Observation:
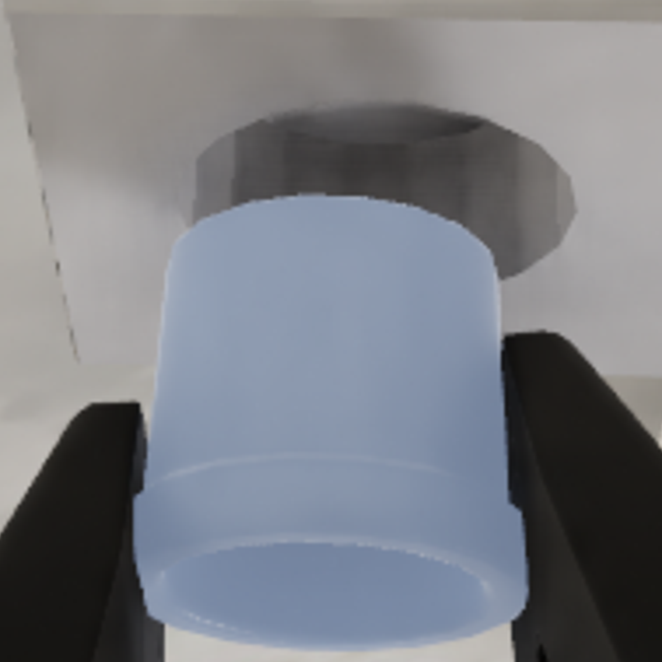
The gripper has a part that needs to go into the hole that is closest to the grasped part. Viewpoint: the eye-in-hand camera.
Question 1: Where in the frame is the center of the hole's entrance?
[376, 208]
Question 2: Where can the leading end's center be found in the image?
[332, 263]
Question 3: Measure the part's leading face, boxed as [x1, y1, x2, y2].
[168, 189, 495, 328]
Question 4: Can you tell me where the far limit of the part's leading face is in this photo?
[332, 328]
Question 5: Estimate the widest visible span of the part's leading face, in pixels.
328 px
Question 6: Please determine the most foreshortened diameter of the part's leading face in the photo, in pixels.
138 px
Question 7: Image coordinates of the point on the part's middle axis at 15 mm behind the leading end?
[323, 554]
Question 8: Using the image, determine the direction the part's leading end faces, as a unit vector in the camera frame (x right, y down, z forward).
[0.03, -0.84, 0.54]
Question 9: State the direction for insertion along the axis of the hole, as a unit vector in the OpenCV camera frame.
[0.03, -0.81, 0.59]
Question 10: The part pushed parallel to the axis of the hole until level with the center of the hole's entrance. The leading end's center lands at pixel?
[333, 207]
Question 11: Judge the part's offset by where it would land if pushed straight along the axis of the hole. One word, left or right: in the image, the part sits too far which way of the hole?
left
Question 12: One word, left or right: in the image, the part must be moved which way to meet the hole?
right
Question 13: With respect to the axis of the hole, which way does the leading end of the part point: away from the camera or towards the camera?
towards
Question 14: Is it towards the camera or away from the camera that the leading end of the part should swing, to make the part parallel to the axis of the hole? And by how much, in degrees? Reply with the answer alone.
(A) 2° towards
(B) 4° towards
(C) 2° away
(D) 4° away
D
